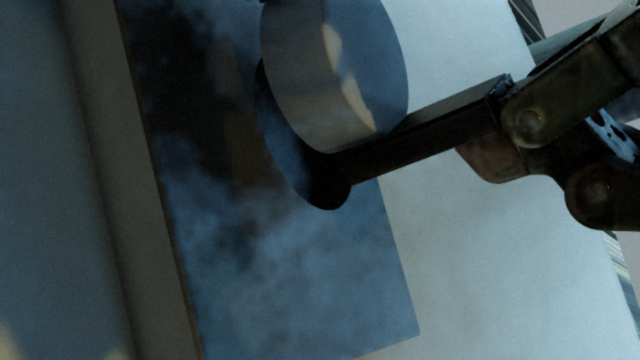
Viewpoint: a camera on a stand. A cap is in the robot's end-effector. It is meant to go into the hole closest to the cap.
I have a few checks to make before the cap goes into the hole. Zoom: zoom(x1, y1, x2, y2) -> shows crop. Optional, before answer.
zoom(110, 0, 440, 330)
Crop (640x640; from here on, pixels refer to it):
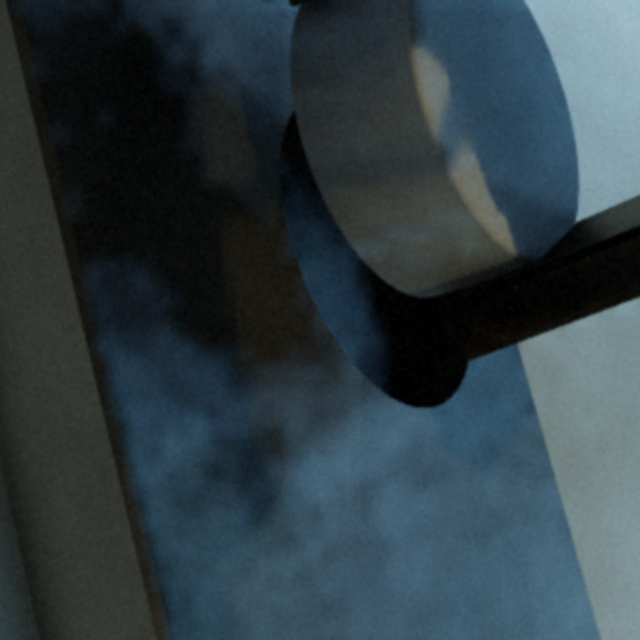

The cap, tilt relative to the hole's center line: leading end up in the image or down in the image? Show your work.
Leading end at [388, 137]
10 mm back along its center line: [460, 111]
If it were straight, that would be at [459, 106]
The difference has a component of 5.7 px down in the image
At about 8.67 px/mm, that's 5.7 / 8.67 = 0.7 mm
Its rear end leans asin(0.7 / 10) = 4° that way, so its leading end points up in the image
=> Up

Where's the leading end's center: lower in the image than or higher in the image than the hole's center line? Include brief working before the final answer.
Leading end at [388, 137], hole at [382, 248]
Gap along the axis ≈ 6.8 mm
Pushed straight in, it lands at [341, 158]
Its miss has a component of 98.9 px up in the image
Scale that way ≈ 8.27 px/mm
Offset = 98.9 / 8.27 = 12.0 mm
=> Higher

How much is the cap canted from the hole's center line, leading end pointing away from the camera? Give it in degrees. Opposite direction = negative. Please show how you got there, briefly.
If it were straight, the cap would be seen about 64° from end-on
It's seen about 63° from end-on
Its rear end leans 64 - 63 = 1° closer to the camera, so its leading end points farther from the camera
=> 1
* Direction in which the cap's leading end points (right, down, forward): [-0.84, 0.24, 0.49]
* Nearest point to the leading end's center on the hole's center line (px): [429, 229]
